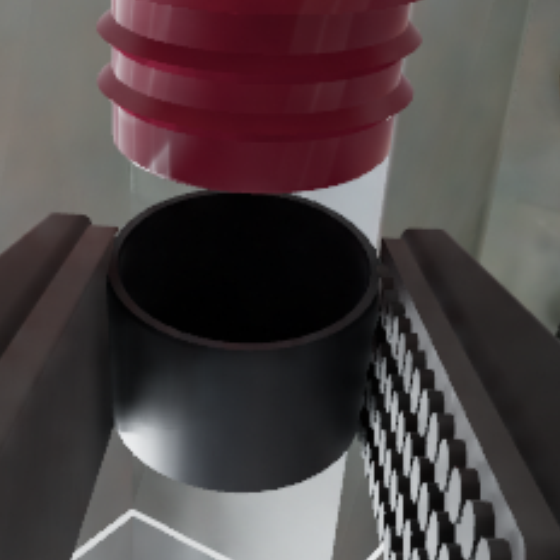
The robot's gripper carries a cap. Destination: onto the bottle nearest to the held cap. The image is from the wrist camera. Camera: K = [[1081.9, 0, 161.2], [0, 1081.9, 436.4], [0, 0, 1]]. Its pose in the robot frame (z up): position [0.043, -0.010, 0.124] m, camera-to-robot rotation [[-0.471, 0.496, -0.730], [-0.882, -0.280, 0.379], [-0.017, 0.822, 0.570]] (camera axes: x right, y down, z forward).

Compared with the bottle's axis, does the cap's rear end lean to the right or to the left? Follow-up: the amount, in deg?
0.0 deg
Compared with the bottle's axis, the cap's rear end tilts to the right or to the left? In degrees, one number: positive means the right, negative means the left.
0.0
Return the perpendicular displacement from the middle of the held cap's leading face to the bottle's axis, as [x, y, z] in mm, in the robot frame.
[6.5, -2.7, 0.0]
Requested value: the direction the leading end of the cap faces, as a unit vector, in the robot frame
[0.16, -0.07, -0.98]
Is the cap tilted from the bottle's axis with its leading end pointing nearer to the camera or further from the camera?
nearer
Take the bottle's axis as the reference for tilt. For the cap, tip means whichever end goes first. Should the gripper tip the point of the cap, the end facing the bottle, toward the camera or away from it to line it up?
Away from it
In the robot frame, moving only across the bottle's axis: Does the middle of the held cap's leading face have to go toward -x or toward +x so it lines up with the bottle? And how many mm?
6 mm +x
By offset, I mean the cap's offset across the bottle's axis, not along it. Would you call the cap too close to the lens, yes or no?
No
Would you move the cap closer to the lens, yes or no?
Yes
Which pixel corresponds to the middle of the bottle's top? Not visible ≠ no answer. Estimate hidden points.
(250, 143)
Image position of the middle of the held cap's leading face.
(243, 261)
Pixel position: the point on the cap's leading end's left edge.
(103, 253)
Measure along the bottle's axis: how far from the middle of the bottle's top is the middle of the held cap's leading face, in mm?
14 mm
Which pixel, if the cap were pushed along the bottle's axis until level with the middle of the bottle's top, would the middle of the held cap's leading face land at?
(253, 115)
